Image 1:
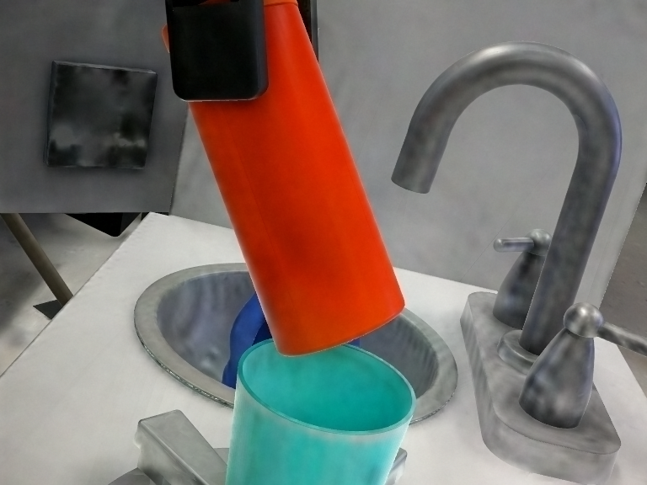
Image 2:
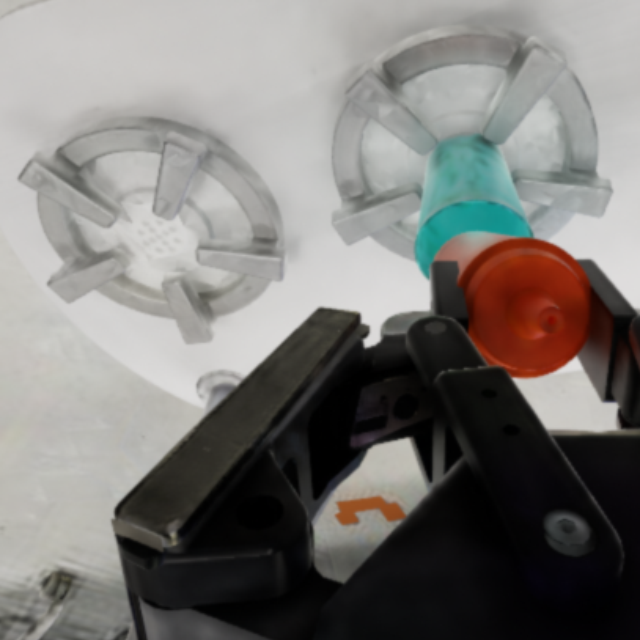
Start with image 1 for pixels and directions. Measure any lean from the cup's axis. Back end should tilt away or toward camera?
toward
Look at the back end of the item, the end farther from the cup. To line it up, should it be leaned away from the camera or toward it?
Toward it
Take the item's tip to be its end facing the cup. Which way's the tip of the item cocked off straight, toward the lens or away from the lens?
Toward
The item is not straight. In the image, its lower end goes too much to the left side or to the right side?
right
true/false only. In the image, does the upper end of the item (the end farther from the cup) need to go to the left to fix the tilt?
false
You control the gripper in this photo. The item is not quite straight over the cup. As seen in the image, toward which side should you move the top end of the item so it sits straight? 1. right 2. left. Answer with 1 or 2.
1
